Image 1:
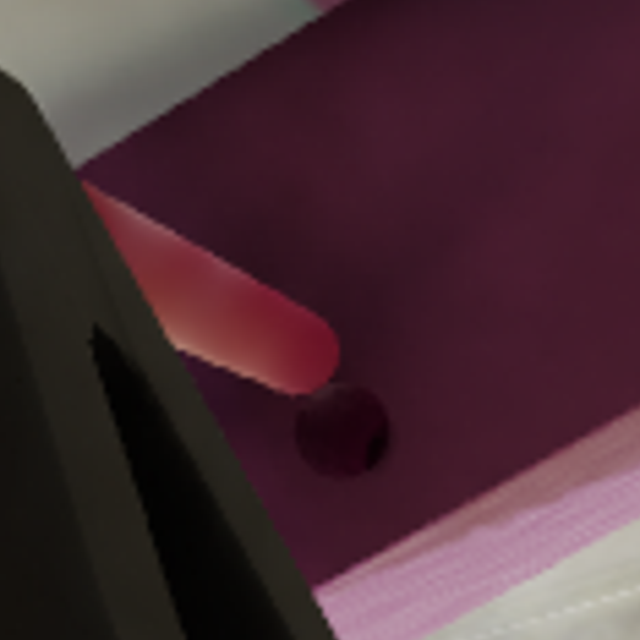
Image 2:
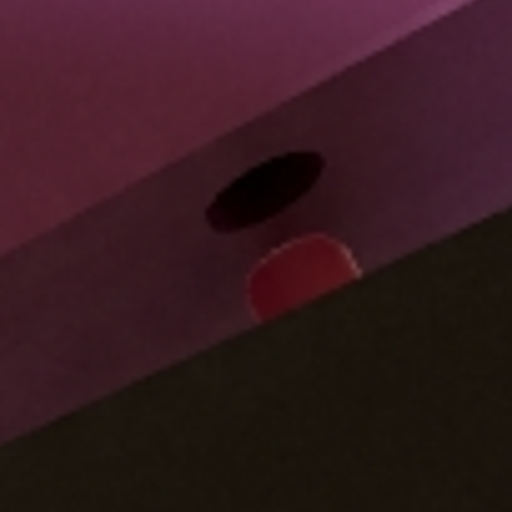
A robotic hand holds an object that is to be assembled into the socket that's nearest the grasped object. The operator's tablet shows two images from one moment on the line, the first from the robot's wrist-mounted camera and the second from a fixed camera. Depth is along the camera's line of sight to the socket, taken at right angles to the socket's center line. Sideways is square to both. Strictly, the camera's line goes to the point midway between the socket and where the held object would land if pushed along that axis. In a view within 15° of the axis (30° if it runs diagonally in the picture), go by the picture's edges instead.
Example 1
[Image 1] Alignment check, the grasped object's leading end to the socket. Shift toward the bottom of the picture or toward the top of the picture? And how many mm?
Down, 3.3 mm

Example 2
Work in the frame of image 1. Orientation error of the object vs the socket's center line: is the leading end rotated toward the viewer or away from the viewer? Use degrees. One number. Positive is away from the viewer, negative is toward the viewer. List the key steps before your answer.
Leading end at [302, 355]
30 mm back along its center line: [153, 284]
If it were straight, that would be at [163, 283]
The difference has a component of 7.9 px away from the viewer
At about 16.77 px/mm, that's 7.9 / 16.77 = 0.5 mm
Its back end leans asin(0.5 / 30) = 1° that way, so its leading end points toward the viewer
=> -1

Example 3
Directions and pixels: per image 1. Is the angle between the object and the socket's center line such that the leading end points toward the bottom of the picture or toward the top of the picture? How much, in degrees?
0°

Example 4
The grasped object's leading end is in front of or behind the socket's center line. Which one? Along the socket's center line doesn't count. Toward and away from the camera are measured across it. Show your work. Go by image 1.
Image 1: leading end at [302, 355], socket at [341, 430]
Image 2: leading end at [287, 261], socket at [264, 191]
Let g be the gap along the axis, d the offset away from image 1's camera, and s the offset downward in image 1
s ≈ -3.3 mm
In image 1 it looks 4.3 mm out along the axis: 0.27 g + 0.96 d + 0.03 s = 4.3
In image 2 it looks 3.5 mm out along the axis: 0.93 g + 0.32 d - 0.19 s = 3.5
Solving: g = 1.7 mm, d = 4.1 mm
=> Behind
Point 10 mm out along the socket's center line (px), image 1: [301, 412]
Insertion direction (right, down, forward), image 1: [0.36, 0.15, 0.92]
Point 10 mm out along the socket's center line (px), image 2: [365, 367]
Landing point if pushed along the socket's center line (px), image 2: [272, 234]
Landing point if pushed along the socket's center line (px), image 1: [308, 358]
